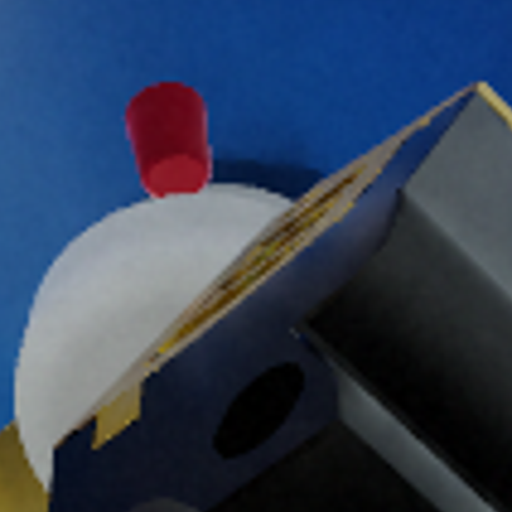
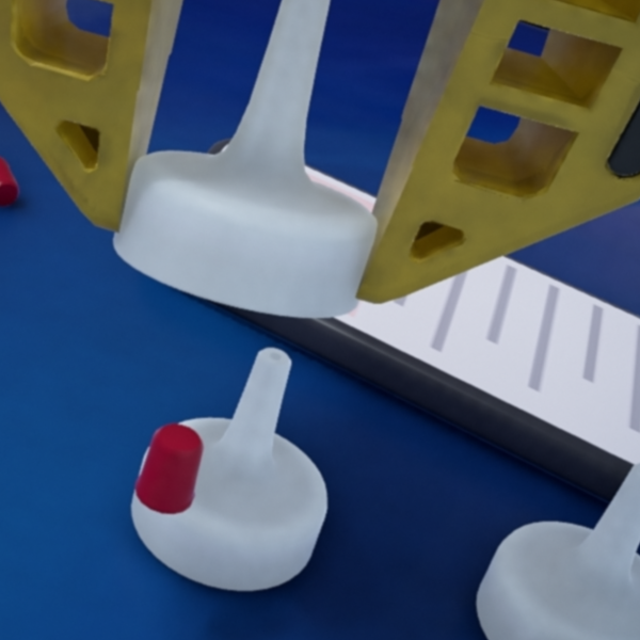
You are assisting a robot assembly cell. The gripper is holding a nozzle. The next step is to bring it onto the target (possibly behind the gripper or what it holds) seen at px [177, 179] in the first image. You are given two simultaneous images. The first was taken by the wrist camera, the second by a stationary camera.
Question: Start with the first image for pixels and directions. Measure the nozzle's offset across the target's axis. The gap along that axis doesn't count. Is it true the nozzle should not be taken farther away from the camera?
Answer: No
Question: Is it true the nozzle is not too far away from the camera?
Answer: Yes
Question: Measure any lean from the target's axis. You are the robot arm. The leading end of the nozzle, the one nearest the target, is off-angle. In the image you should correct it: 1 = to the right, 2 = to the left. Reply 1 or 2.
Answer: 2
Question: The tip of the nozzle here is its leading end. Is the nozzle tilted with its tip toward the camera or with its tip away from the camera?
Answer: It's tilted 12° with its tip away from the camera.
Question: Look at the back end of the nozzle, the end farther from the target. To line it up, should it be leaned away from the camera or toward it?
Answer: Away
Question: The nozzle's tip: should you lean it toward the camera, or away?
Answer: toward
